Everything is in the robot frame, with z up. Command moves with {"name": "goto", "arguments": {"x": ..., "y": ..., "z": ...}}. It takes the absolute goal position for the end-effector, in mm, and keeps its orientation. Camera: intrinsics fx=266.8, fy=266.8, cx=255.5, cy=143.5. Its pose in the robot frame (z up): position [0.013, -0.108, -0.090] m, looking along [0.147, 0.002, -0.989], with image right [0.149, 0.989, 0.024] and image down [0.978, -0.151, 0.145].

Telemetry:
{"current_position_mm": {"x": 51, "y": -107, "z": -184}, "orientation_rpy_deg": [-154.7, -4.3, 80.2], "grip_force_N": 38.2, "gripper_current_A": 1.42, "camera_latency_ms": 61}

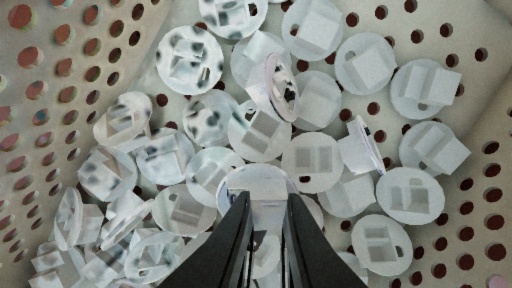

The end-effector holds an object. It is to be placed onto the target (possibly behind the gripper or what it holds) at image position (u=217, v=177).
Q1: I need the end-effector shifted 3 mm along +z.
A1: {"name": "goto", "arguments": {"x": 51, "y": -107, "z": -181}}
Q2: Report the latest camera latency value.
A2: 61 ms
